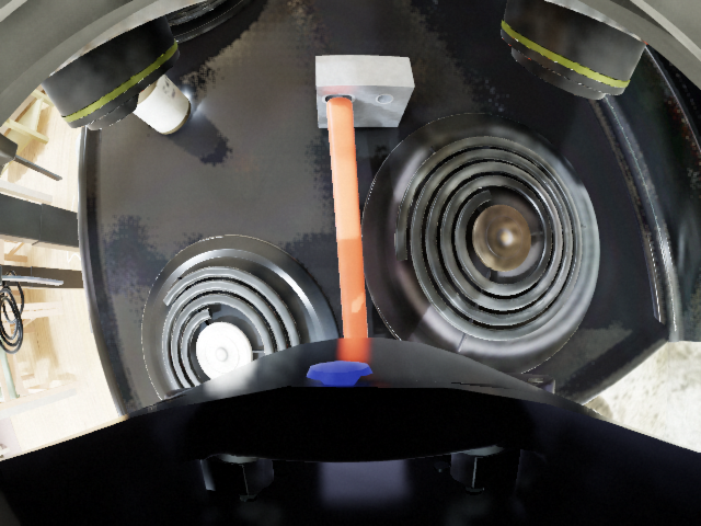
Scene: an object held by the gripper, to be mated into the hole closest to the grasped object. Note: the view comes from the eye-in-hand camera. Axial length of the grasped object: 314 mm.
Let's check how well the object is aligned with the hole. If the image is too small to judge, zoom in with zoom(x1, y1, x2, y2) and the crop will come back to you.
zoom(270, 60, 380, 170)
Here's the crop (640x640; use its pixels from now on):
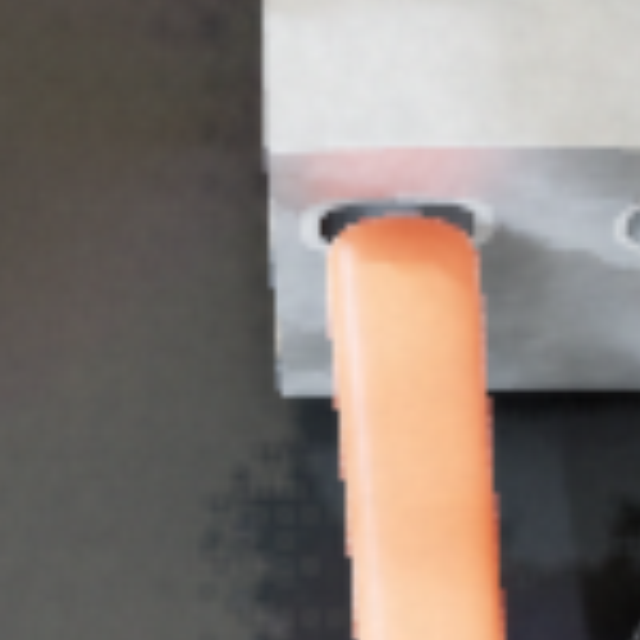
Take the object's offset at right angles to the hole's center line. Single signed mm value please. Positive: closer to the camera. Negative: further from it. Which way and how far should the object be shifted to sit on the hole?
-2
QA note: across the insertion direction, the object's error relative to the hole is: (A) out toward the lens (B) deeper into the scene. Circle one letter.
A
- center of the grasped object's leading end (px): [399, 226]
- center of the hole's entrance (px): [397, 226]
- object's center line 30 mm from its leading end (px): [416, 449]
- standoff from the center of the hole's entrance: 1 mm
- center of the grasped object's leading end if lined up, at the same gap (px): [398, 236]
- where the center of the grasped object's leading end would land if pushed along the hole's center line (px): [398, 216]
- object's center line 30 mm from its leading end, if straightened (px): [412, 452]
